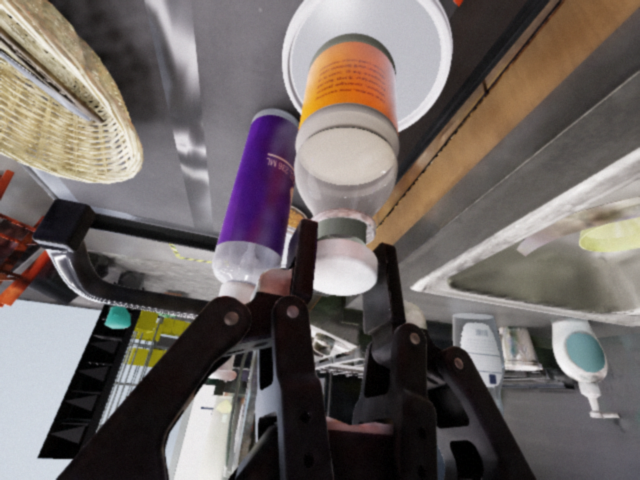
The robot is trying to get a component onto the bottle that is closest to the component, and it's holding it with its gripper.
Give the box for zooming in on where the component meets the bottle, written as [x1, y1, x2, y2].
[270, 160, 430, 320]
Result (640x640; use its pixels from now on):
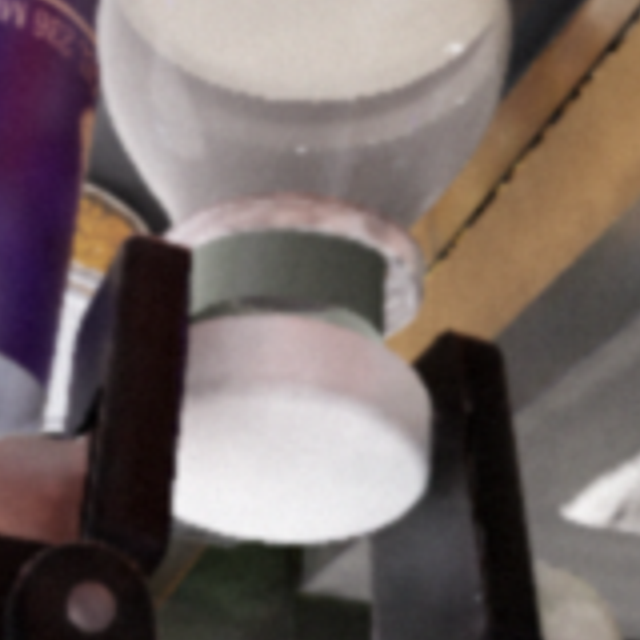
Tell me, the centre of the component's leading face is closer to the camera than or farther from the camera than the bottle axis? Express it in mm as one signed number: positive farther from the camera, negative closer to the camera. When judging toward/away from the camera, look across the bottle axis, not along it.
-9.8
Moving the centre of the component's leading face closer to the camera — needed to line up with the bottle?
No
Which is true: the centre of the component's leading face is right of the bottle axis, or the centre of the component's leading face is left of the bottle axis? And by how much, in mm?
Left, 0.9 mm
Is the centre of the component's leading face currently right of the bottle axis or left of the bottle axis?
Left
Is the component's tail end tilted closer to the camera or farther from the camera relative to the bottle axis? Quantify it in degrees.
Closer, 8 degrees
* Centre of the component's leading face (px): (276, 404)
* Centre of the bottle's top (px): (290, 298)
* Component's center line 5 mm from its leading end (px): (272, 442)
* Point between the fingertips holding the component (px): (287, 323)
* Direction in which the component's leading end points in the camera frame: [0.12, -0.81, 0.58]
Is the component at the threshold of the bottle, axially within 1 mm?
No
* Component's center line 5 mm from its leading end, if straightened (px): (273, 445)
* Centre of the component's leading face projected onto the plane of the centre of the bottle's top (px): (285, 259)
